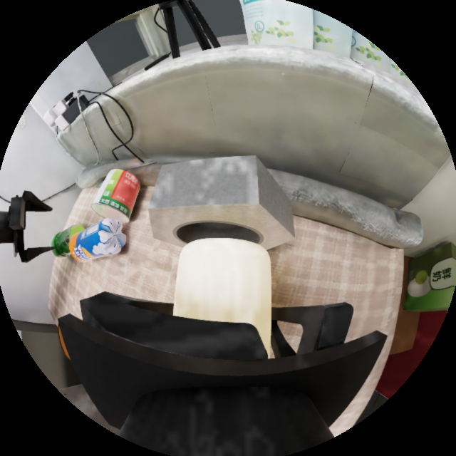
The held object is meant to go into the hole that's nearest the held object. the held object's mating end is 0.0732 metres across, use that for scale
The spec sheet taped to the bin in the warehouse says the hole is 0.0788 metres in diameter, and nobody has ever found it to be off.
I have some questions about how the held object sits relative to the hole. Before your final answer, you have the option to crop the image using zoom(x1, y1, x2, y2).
zoom(130, 170, 330, 370)
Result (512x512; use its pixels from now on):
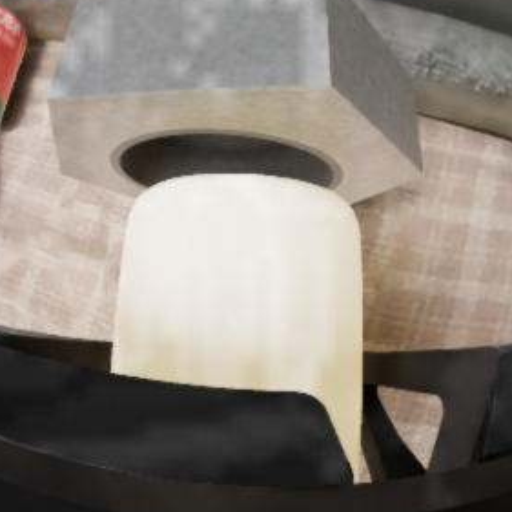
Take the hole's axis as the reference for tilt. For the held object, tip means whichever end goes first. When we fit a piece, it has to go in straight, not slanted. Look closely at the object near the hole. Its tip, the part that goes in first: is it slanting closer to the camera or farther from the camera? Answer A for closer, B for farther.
B
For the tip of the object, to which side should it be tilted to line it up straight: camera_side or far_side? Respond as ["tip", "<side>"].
["tip", "camera_side"]
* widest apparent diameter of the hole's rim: 215 px
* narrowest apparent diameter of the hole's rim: 69 px
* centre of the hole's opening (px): (225, 177)
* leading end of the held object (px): (244, 206)
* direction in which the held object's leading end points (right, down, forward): [0.04, -0.91, 0.41]
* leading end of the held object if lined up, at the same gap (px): (223, 215)
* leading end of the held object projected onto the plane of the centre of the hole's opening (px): (246, 164)
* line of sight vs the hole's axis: 72°
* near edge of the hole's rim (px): (225, 134)
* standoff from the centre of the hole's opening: 14 mm
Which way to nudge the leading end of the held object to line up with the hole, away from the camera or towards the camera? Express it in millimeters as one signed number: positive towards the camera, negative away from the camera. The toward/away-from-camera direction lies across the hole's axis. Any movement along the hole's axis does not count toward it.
-16
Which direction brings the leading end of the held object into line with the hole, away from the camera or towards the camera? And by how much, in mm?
away, 16 mm
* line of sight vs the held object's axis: 74°
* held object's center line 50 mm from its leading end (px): (237, 364)
